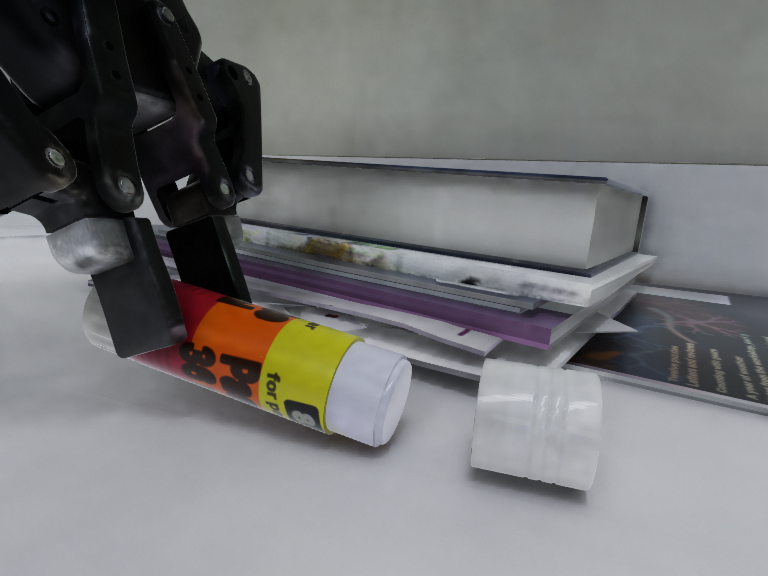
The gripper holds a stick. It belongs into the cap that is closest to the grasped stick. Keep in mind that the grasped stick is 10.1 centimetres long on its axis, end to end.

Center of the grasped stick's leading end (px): [397, 403]
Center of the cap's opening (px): [479, 411]
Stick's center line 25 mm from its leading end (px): [319, 376]
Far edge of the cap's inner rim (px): [482, 411]
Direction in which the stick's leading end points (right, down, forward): [0.92, 0.26, -0.28]
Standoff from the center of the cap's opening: 23 mm
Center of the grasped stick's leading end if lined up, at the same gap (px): [398, 397]
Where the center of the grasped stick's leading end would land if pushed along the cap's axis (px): [478, 417]
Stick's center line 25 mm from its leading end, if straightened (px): [316, 388]
